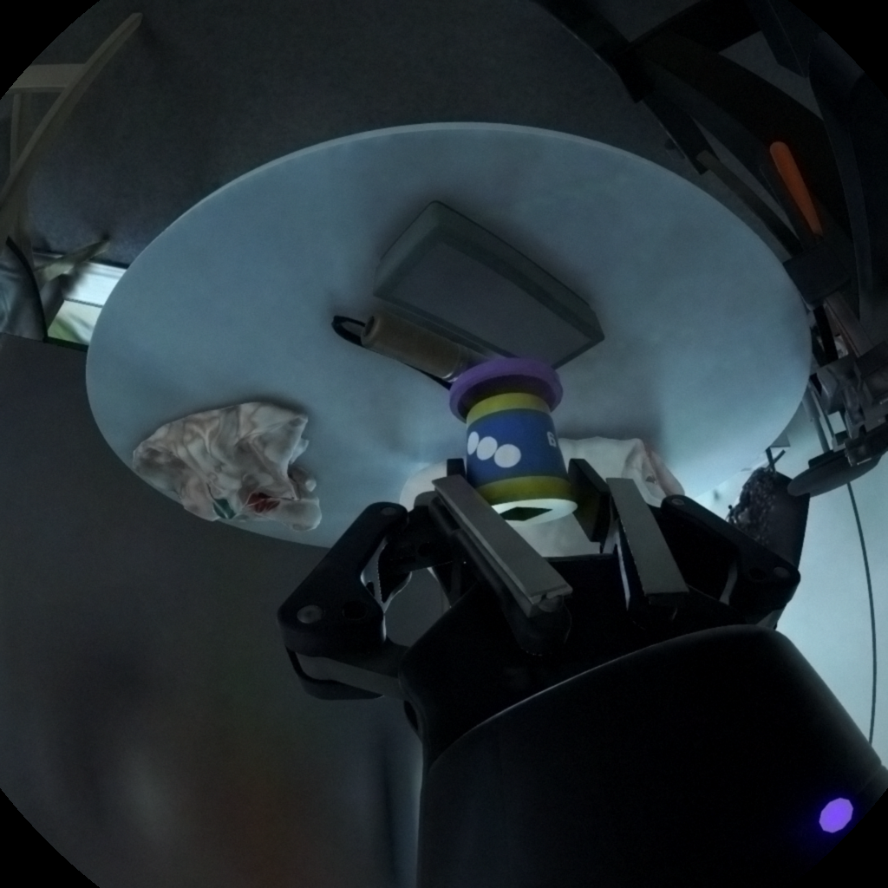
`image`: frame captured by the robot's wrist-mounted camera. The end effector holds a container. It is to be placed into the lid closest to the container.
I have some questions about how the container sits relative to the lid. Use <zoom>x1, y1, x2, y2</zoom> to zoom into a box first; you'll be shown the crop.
<zoom>440, 340, 640, 540</zoom>
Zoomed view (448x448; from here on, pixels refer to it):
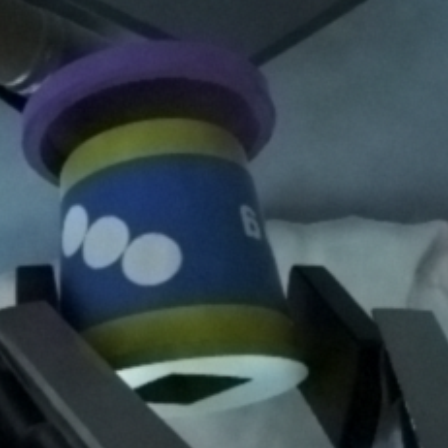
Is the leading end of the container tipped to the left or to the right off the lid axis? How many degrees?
1° left
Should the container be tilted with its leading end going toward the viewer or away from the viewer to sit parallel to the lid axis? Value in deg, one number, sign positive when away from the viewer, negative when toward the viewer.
1
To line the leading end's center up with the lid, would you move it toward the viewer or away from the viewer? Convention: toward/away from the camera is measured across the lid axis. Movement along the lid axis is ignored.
toward
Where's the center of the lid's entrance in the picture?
[150, 141]
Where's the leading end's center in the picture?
[152, 165]
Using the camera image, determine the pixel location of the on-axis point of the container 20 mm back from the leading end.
[164, 255]
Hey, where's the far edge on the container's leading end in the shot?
[157, 204]
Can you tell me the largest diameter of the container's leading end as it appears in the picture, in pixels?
185
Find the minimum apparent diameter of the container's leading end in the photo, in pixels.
86
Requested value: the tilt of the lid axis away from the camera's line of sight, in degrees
59
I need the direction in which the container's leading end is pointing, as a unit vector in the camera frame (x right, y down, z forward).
[-0.05, -0.91, 0.41]
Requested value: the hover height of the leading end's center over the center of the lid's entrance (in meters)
0.002
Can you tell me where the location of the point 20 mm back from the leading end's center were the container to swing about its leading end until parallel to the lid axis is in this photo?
[163, 254]
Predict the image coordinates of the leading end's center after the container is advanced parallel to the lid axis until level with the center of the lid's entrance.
[151, 156]
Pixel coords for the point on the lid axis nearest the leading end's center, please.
[151, 151]
